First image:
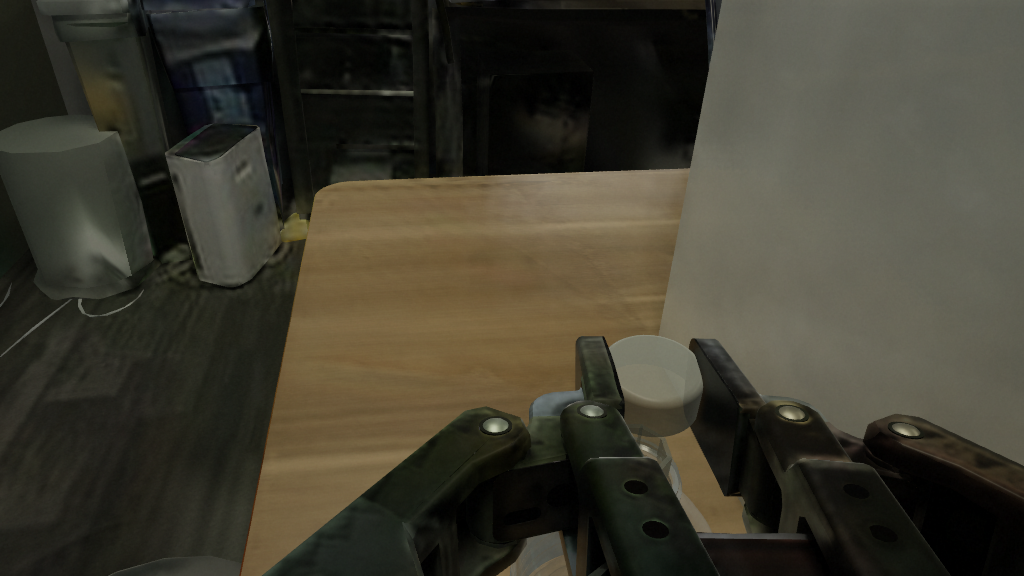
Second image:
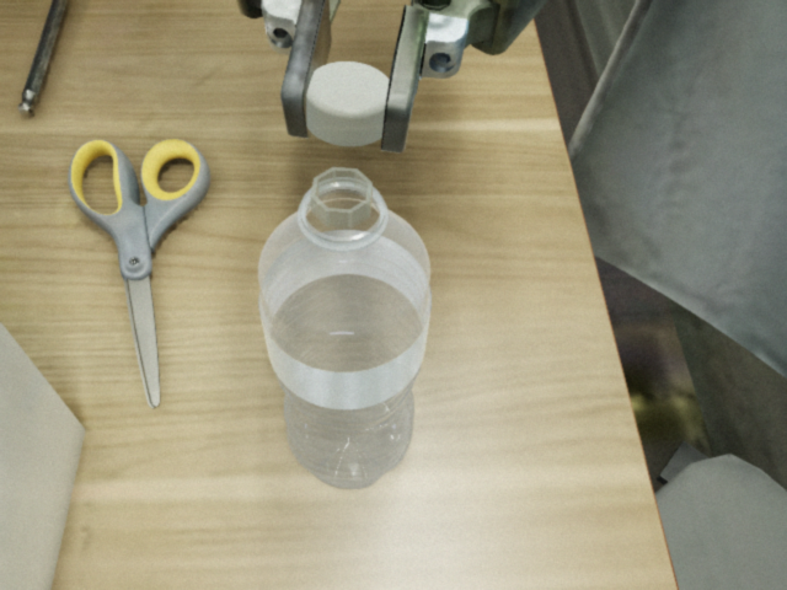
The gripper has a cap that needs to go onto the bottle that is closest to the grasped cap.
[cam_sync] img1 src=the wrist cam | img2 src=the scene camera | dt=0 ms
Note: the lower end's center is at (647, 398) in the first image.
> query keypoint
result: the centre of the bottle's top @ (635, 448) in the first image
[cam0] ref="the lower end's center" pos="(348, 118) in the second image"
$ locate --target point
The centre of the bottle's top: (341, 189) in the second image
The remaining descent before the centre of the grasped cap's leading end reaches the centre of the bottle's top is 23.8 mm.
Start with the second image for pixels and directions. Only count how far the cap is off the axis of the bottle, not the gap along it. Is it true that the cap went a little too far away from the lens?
Yes
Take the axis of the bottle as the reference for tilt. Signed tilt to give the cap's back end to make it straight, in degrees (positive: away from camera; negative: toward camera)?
-4°
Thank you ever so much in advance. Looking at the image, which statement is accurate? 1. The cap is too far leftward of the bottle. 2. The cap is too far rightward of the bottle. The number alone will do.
2
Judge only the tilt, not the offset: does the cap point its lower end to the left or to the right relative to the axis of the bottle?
left
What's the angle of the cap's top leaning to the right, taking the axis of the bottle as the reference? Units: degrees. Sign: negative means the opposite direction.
3
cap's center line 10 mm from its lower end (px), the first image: (652, 369)
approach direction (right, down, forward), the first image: [-0.04, 0.85, 0.53]
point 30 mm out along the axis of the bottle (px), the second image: (339, 116)
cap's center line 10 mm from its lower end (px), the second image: (349, 89)
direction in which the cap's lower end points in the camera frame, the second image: [-0.09, 0.62, 0.78]
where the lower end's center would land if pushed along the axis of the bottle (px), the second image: (349, 175)
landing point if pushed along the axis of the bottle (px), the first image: (634, 464)
